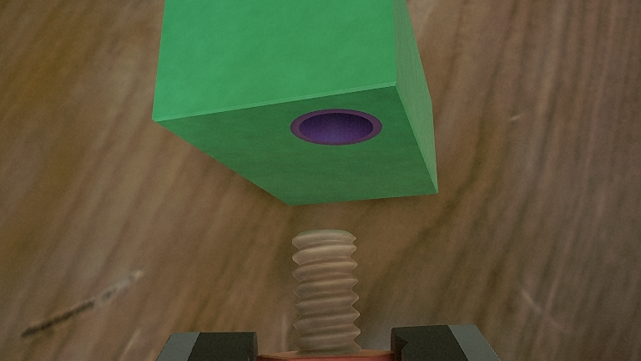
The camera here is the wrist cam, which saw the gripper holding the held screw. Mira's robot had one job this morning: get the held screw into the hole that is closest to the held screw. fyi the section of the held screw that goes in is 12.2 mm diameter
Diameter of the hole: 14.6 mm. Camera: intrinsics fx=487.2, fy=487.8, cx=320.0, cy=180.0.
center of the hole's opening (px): [336, 128]
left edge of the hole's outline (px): [298, 128]
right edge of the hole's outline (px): [373, 128]
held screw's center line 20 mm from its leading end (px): [327, 344]
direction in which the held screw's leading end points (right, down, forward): [-0.02, -0.96, 0.28]
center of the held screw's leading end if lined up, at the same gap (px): [336, 230]
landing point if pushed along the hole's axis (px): [324, 135]

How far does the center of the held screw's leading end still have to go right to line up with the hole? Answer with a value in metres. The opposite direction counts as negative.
0.0024

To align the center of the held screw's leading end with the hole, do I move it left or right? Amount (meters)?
right, 0.0024 m

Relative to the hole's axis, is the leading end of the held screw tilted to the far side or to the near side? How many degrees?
near side, 1 degree

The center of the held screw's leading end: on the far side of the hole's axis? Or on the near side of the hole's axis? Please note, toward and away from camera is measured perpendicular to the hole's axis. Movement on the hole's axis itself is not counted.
far side

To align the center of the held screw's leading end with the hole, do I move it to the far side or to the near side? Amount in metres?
near side, 0.0032 m

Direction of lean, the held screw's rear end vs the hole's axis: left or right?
right
